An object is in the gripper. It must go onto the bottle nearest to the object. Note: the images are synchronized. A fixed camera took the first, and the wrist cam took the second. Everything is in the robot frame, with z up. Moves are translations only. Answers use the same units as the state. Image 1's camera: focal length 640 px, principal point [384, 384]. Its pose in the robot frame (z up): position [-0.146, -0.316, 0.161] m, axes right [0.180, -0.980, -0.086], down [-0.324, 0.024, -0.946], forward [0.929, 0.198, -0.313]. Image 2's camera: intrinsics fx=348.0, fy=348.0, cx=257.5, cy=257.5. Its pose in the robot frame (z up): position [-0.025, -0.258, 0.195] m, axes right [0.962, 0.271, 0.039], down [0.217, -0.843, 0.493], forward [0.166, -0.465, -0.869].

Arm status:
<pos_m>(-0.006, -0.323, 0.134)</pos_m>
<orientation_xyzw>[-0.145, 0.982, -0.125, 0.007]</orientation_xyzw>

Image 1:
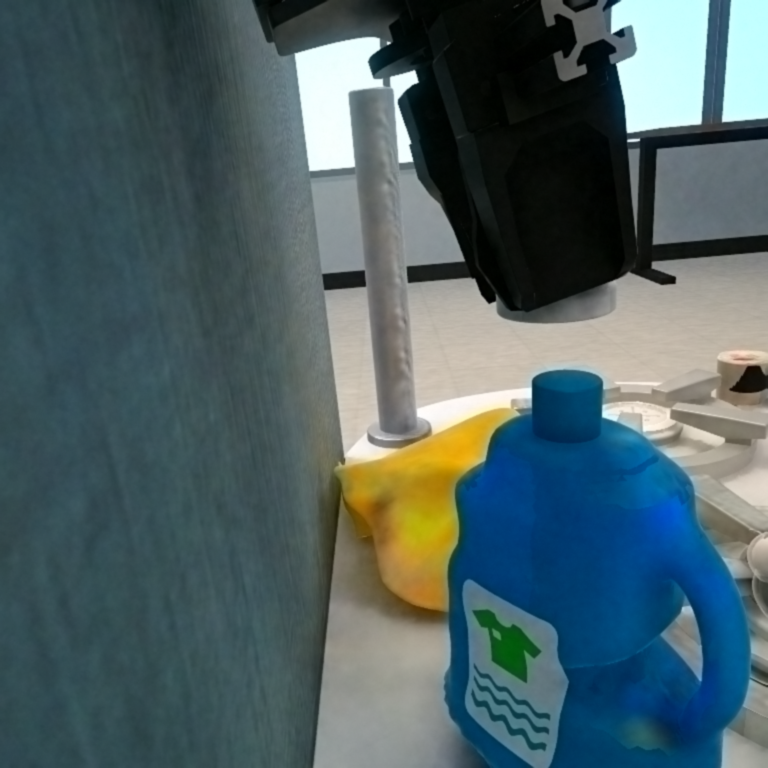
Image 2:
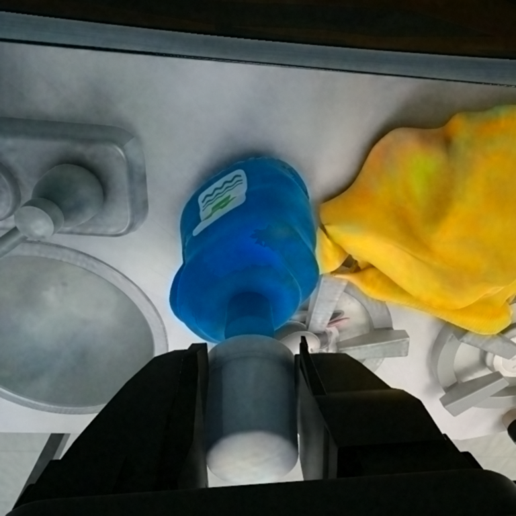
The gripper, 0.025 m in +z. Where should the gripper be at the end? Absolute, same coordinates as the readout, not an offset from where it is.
(-0.006, -0.323, 0.159)

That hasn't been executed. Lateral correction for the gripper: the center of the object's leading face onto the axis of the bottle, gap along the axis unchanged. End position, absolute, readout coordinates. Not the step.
(-0.005, -0.326, 0.134)
